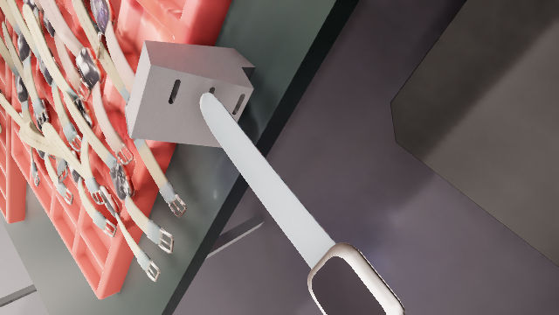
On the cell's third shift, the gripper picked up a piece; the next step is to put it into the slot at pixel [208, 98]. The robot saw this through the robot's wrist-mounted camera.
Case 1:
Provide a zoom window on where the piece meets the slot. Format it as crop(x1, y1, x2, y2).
crop(140, 50, 270, 180)
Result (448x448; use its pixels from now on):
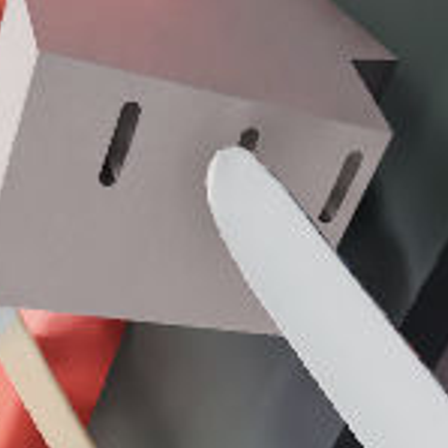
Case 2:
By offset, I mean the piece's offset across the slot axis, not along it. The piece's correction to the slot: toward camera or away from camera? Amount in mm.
Away from camera, 8.1 mm.
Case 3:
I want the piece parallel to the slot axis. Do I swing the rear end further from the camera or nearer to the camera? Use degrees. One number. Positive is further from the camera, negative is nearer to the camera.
-5
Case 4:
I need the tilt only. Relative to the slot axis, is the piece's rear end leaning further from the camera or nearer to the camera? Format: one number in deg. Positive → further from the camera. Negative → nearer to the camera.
5
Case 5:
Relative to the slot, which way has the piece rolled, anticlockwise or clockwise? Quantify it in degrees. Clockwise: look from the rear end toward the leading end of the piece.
clockwise, 1°
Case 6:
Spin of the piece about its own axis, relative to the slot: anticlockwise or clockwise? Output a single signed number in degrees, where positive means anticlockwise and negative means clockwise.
-1
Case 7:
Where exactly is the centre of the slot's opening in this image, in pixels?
(237, 168)
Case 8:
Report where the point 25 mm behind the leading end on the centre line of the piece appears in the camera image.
(272, 241)
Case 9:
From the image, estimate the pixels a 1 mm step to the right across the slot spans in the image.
4.9
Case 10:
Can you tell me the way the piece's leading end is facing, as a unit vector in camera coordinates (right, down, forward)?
[-0.55, -0.67, 0.51]
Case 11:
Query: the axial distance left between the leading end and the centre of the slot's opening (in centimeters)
0.68 cm
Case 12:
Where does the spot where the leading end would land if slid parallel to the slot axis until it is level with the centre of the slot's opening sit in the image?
(207, 143)
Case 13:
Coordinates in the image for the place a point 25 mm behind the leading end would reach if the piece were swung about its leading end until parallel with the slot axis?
(247, 243)
